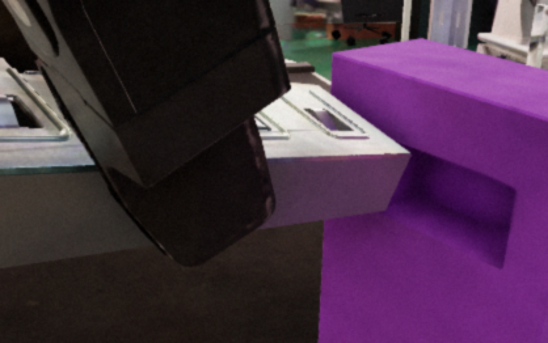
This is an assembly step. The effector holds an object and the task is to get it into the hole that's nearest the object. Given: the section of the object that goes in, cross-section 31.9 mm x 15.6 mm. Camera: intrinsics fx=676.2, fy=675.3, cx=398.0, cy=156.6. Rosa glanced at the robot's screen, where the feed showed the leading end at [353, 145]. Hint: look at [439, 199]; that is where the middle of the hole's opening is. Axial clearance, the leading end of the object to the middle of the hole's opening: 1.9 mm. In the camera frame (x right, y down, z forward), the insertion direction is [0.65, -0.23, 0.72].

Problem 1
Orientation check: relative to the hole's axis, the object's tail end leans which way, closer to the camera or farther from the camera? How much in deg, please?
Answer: closer, 8°
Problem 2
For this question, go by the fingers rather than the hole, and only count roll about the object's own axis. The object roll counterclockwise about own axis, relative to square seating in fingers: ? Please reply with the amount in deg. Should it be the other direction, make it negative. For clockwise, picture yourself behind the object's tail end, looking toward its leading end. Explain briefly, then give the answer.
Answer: Across its leading end, its midline runs from [341, 173] to [365, 117]
Square in the fingers, that would run from [343, 174] to [364, 116]
So it's rolled about 4° clockwise
Answer: -4
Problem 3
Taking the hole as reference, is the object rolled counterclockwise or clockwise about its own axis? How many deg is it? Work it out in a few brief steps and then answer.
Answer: Across its leading end, its midline runs from [341, 173] to [365, 117]
Matched to the hole, that would run from [347, 176] to [360, 114]
So it's rolled about 14° clockwise
Answer: clockwise, 14°
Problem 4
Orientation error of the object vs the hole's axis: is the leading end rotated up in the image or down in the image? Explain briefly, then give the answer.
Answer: Leading end at [353, 145]
50 mm back along its center line: [158, 153]
If it were straight, that would be at [152, 207]
The difference has a component of 46.8 px up in the image
At about 5.83 px/mm, that's 46.8 / 5.83 = 8.0 mm
Its tail end leans asin(8.0 / 50) = 9° that way, so its leading end points down in the image
Answer: down
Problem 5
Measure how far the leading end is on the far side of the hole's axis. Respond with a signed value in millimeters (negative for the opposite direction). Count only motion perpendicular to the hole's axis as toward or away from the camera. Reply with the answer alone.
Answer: 17.0
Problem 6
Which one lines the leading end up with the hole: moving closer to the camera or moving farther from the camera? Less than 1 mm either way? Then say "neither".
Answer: closer
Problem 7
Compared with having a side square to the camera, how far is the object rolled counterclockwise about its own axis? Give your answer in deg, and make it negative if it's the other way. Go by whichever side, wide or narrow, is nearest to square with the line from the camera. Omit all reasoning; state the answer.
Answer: -32
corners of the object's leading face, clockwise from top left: [320, 84], [415, 153], [388, 211], [299, 138]
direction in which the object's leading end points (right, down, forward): [0.60, -0.04, 0.80]
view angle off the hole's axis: 42°
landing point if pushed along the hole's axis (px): [359, 144]
